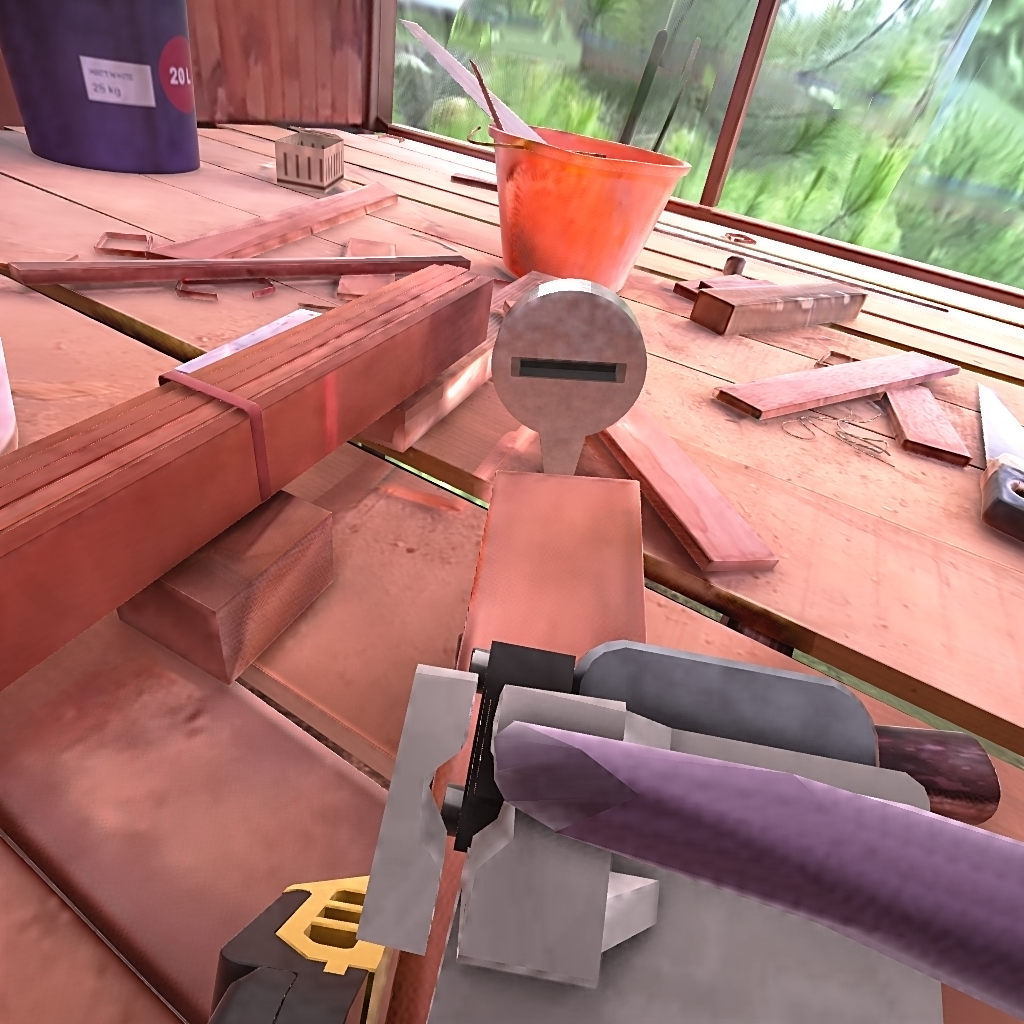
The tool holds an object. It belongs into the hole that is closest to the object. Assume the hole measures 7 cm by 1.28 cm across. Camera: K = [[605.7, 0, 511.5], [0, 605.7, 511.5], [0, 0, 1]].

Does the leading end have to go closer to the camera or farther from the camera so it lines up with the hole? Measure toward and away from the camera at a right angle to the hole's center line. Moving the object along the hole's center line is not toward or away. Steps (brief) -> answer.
Leading end at (566, 483), hole at (568, 370)
Gap along the axis ≈ 162.6 mm
Pushed straight in, it lands at (568, 356)
Its miss has a component of 13.6 px closer to the camera
Scale that way ≈ 1.36 px/mm
Offset = 13.6 / 1.36 = 10.0 mm
=> Farther
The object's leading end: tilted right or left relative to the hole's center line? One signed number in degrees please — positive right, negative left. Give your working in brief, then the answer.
Leading end at (566, 483)
50 mm back along its center line: (563, 556)
If it were straight, that would be at (565, 548)
The difference has a component of 1.9 px left
At about 2.42 px/mm, that's 1.9 / 2.42 = 0.8 mm
Its tail end leans asin(0.8 / 50) = 1° that way, so its leading end points right
=> 1
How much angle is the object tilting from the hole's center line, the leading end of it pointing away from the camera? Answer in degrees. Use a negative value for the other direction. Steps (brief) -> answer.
If it were straight, the object would be seen about 33° from end-on
It's seen about 38° from end-on
Its tail end leans 38 - 33 = 5° farther from the camera, so its leading end points closer to the camera
=> -5
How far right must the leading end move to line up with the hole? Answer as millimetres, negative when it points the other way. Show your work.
Leading end at (566, 483), hole at (568, 370)
Gap along the axis ≈ 162.6 mm
Pushed straight in, it lands at (568, 356)
Its miss has a component of 0.5 px right
Scale that way ≈ 1.43 px/mm
Offset = 0.5 / 1.43 = 0.3 mm
=> -0.3
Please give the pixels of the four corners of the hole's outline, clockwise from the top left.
(519, 358), (619, 364), (616, 381), (518, 375)
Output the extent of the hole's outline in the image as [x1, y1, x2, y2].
[518, 358, 619, 381]
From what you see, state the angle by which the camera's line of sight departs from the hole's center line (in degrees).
22
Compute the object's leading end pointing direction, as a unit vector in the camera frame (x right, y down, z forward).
[0.10, -0.65, 0.75]
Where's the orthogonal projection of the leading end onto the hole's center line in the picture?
(565, 500)
